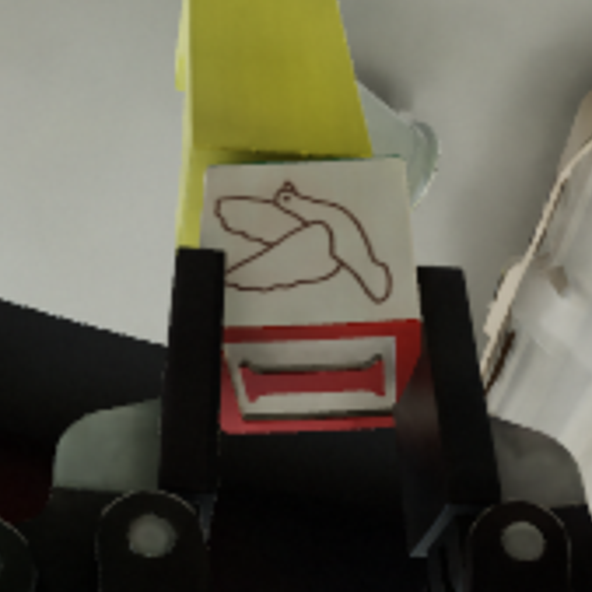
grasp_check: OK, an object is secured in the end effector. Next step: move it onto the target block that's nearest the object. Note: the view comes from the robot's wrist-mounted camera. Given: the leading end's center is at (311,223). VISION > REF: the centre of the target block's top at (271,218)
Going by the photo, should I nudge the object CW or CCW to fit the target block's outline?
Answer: Nudge it 14.2° CW.
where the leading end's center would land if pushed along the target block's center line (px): (307,200)
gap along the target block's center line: 5.1 mm

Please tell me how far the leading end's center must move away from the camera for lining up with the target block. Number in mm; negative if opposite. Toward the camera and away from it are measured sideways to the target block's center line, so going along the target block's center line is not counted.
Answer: +3.0

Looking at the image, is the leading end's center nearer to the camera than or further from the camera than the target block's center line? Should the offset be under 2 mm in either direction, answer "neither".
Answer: nearer

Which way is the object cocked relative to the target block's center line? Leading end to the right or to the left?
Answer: right

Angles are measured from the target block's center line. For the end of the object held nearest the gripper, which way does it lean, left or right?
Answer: left

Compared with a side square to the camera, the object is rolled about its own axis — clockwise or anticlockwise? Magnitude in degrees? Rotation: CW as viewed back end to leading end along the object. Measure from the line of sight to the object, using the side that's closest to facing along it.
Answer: anticlockwise, 3.7°

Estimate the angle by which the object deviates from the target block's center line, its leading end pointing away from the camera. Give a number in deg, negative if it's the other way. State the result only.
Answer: -3.9
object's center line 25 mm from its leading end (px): (313,355)
